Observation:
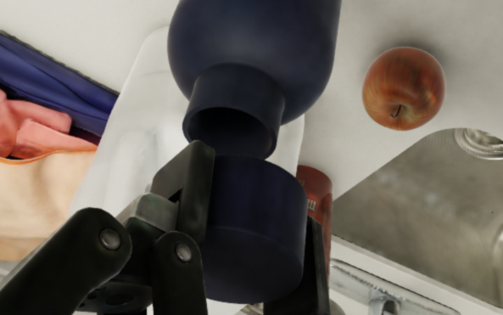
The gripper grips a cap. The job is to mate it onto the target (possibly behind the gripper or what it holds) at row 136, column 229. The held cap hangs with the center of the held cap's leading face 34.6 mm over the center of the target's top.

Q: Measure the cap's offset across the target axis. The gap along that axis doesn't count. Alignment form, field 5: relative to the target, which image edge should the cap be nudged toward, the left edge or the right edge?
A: Left edge
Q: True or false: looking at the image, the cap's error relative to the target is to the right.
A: True
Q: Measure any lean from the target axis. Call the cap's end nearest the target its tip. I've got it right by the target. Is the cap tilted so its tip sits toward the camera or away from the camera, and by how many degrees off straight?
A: Tip away from the camera, 5°
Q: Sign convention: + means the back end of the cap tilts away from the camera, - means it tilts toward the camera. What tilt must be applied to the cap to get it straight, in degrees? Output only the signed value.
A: +5
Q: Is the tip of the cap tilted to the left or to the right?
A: The tip is tilted to the left.
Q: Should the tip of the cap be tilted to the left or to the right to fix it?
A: The tip should be tilted to the right.
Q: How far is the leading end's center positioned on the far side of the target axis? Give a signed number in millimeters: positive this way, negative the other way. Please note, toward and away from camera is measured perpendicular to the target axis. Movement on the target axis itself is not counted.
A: -15.3
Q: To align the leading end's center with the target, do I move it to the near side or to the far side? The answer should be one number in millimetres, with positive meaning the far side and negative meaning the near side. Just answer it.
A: 15.3
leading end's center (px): (241, 197)
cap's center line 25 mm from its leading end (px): (229, 266)
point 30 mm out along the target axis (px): (211, 202)
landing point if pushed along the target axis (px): (259, 117)
